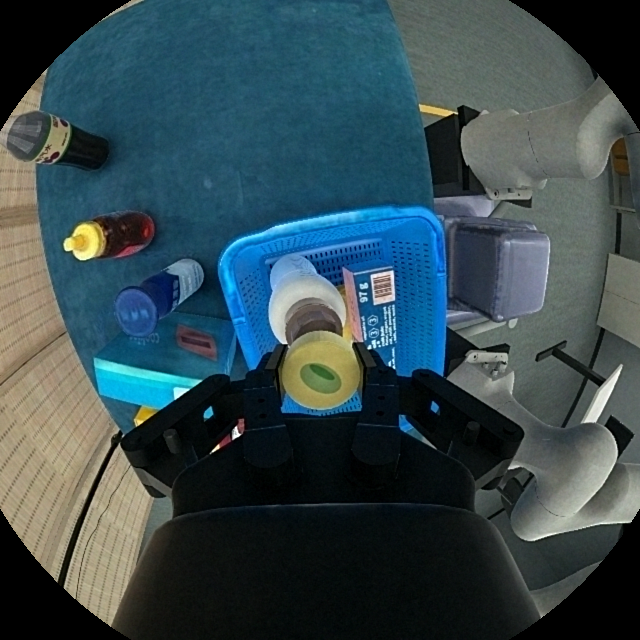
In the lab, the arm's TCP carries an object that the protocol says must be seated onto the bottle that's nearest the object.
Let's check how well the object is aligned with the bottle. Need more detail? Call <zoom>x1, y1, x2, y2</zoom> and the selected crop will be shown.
<zoom>240, 280, 380, 420</zoom>
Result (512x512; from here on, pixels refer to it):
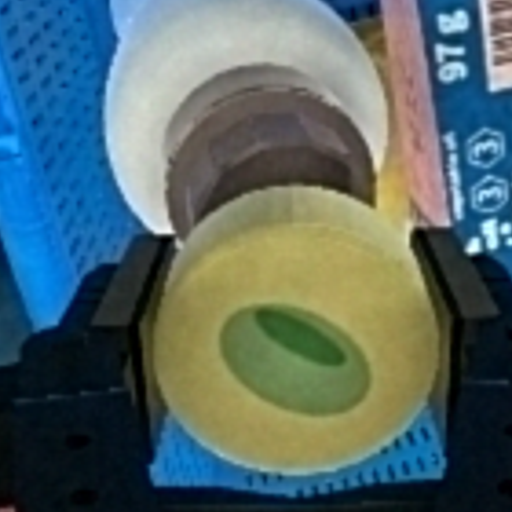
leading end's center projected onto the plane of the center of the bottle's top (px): [267, 229]
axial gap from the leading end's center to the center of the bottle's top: 27.3 mm
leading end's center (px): [294, 305]
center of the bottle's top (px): [286, 226]
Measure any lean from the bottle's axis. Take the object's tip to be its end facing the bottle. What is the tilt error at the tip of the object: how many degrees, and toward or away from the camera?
7.8° away from the camera
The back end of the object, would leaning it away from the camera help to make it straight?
Yes
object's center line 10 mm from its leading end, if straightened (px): [307, 339]
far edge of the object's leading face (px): [332, 409]
